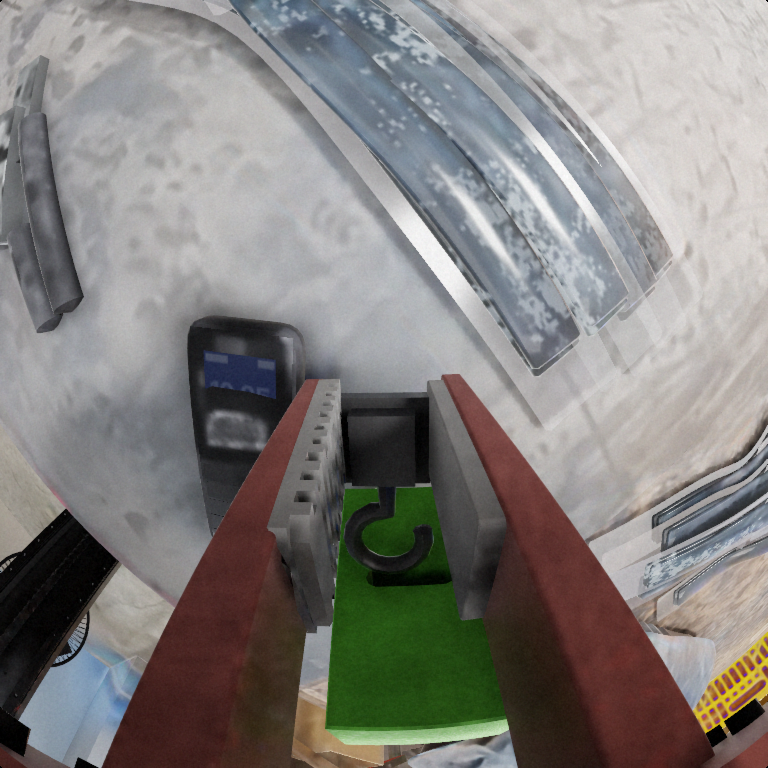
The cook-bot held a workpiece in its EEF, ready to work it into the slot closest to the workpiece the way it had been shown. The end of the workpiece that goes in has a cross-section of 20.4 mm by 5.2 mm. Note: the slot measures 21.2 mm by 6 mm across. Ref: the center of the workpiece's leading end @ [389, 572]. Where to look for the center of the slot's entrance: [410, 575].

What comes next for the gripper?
Swing the workpiece's tail end 17° to the near side, pivoting on its leading end. Turn it 5° counterclockwise, as seen from its tail end. Shift the workpiece 5 mm right. Then slide it straight in.
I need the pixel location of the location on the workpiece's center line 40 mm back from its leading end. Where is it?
[383, 412]
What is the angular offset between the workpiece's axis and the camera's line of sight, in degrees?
48°
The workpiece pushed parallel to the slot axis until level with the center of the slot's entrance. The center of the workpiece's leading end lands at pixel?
[389, 575]
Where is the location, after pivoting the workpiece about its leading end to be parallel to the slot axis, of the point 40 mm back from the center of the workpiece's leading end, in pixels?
[386, 443]
